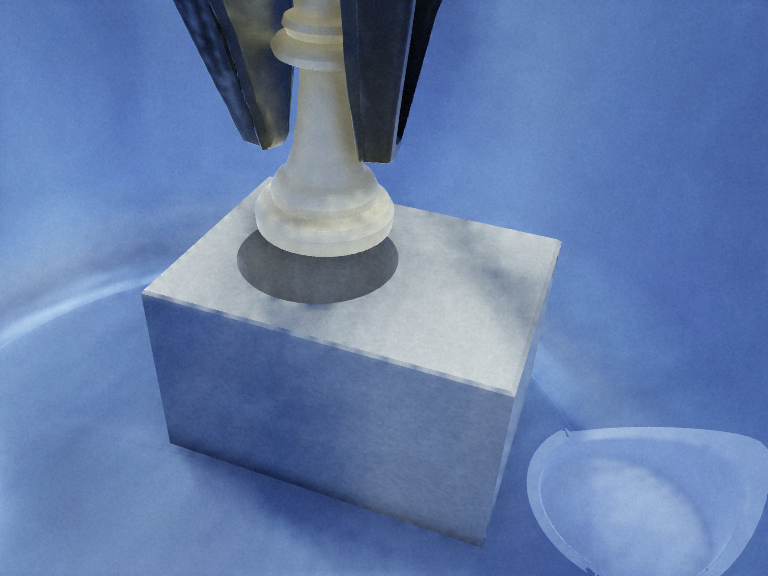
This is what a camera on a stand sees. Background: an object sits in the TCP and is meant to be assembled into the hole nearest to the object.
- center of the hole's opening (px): [318, 255]
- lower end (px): [325, 221]
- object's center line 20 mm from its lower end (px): [325, 120]
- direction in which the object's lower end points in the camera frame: [-0.05, 0.82, 0.58]
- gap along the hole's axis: 6 mm
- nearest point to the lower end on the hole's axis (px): [318, 229]
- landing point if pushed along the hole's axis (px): [325, 246]
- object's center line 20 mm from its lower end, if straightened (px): [324, 121]

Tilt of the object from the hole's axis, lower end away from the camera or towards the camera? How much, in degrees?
0.9° towards

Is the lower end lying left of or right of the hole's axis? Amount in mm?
1 mm right

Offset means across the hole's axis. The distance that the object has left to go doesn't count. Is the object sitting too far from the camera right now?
Yes
